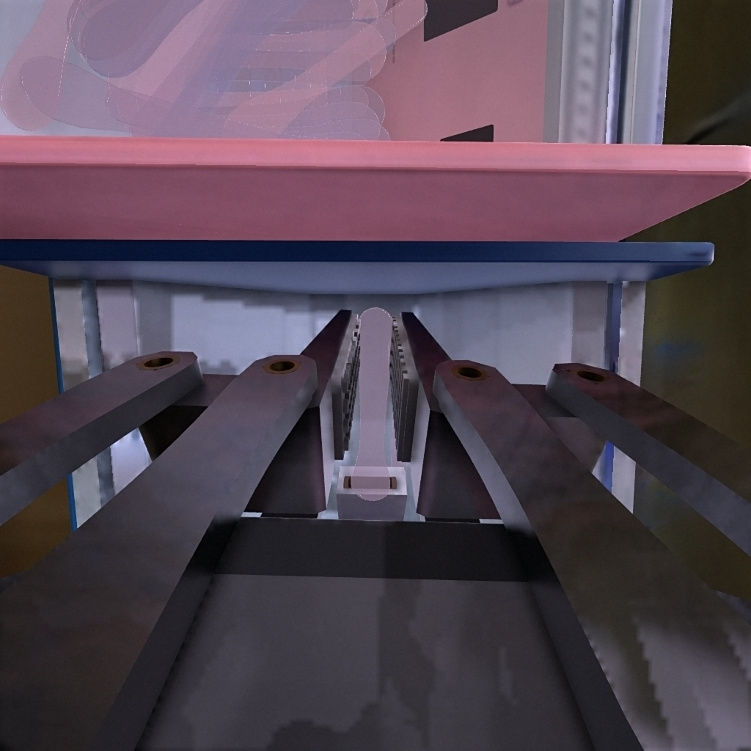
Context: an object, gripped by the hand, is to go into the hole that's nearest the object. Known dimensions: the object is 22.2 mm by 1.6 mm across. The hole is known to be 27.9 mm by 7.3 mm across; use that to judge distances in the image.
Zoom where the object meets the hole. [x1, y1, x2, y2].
[310, 400, 460, 550]
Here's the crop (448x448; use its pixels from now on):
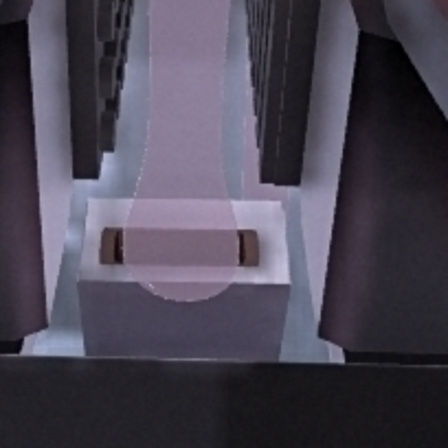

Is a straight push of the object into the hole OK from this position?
No. Roll the object 6° counterclockwise, as seen from its back end. Shift the object 12.4 mm farther from the camera. Then slide it straight in.

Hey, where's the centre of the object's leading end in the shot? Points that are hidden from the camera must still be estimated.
(179, 298)

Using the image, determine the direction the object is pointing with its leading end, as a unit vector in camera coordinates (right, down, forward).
[-0.03, 0.81, 0.59]

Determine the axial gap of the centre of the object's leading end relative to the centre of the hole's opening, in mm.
1.4 mm

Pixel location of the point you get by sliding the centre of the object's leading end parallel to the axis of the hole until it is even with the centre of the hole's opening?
(178, 301)
